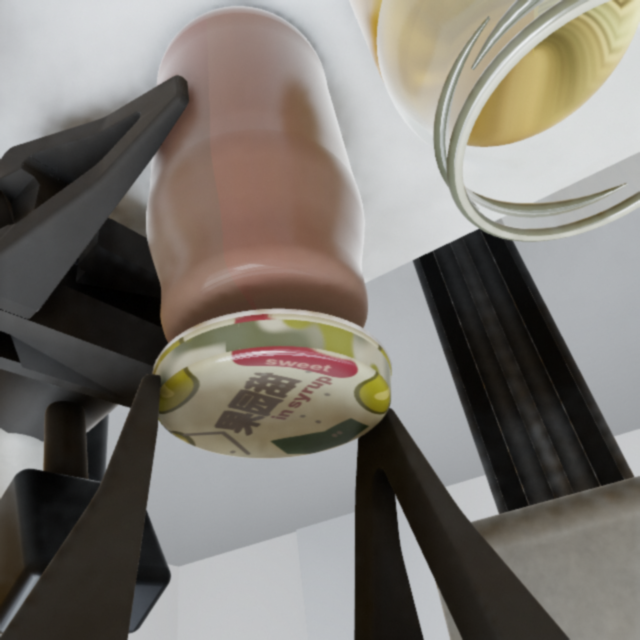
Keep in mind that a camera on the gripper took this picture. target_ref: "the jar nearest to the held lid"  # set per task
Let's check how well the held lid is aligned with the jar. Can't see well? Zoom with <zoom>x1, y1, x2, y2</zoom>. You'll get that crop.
<zoom>100, 220, 450, 570</zoom>
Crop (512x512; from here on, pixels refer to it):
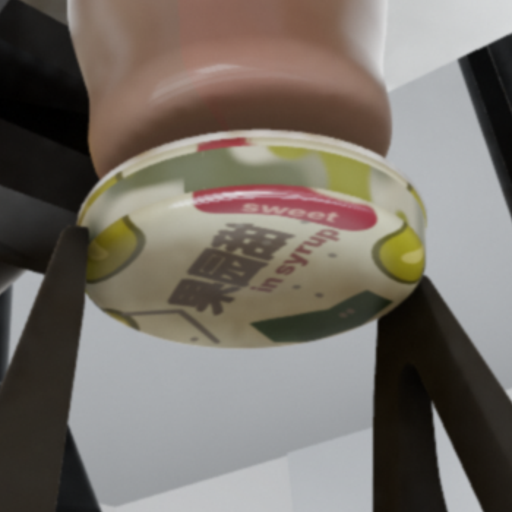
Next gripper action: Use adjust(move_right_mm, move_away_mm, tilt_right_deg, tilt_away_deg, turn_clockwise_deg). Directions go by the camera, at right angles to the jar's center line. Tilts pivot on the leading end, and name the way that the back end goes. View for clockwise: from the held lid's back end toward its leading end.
adjust(-0.2, -5.7, 4, -1, 0)
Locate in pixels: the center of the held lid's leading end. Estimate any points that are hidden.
(255, 232)
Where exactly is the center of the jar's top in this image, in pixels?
(247, 165)
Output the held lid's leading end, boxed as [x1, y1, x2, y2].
[78, 126, 425, 307]
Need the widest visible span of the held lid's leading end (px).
348
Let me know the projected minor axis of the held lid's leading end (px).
179
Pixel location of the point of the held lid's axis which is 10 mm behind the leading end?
(256, 285)
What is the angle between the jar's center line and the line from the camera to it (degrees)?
53.6
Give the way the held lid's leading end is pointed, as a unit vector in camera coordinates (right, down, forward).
[-0.07, -0.80, 0.60]
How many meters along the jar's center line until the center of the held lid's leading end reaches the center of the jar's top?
0.0103 m
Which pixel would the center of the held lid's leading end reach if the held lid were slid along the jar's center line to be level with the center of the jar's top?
(250, 183)
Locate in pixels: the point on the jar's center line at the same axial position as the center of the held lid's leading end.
(252, 214)
